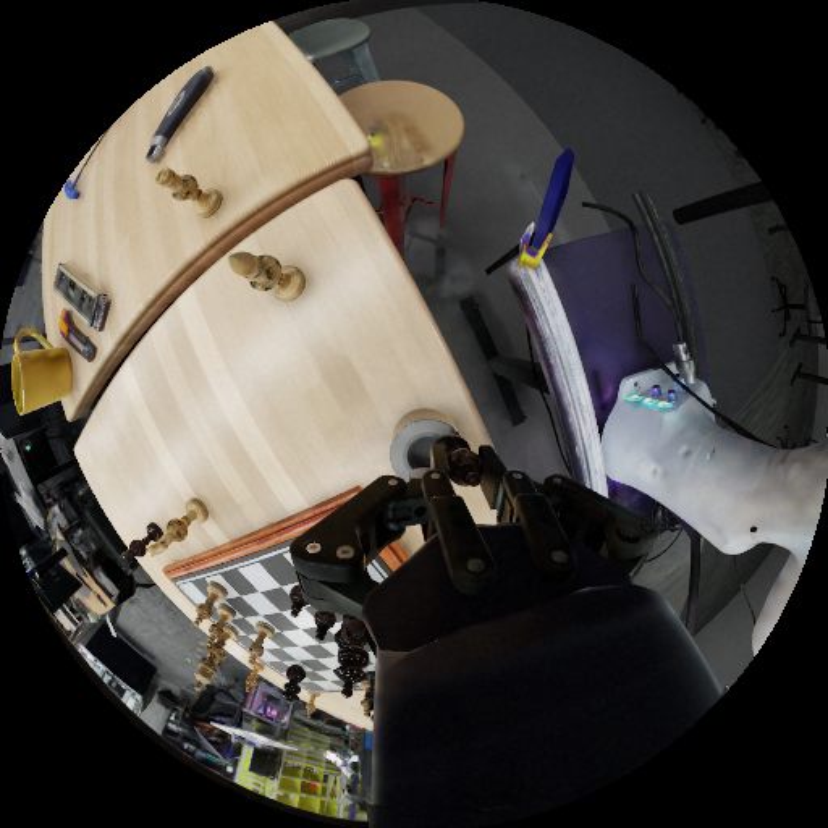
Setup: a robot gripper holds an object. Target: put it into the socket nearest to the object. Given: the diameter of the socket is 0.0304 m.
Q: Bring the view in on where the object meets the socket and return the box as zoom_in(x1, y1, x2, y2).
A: zoom_in(350, 380, 530, 560)
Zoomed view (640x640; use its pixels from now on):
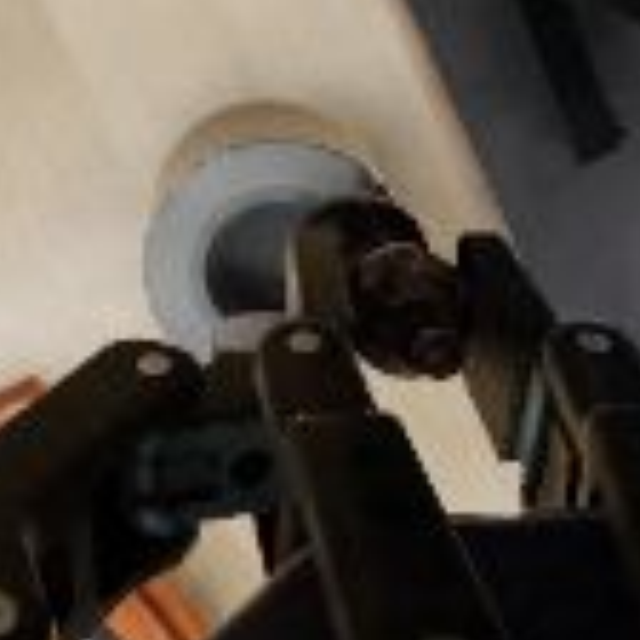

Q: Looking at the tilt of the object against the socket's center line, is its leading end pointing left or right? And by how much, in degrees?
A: left, 5°

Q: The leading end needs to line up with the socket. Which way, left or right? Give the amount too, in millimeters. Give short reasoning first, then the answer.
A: Leading end at [353, 262], socket at [277, 271]
Gap along the axis ≈ 6.2 mm
Pushed straight in, it lands at [349, 250]
Its miss has a component of 74.7 px right
Scale that way ≈ 4.9 px/mm
Offset = 74.7 / 4.9 = 15.2 mm
Final answer: left, 15.2 mm

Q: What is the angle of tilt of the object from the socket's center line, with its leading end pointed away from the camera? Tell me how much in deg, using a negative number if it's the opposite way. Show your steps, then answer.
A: If it were straight, the object would be seen about 24° from end-on
It's seen about 15° from end-on
Its back end leans 24 - 15 = 9° toward the camera, so its leading end points away from the camera
Final answer: 9

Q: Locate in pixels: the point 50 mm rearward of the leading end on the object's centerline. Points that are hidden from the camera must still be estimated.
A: [413, 324]

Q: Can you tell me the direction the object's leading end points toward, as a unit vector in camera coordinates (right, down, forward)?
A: [-0.06, -0.05, 1.00]

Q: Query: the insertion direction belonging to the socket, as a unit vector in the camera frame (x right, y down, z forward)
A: [-0.02, -0.25, 0.97]
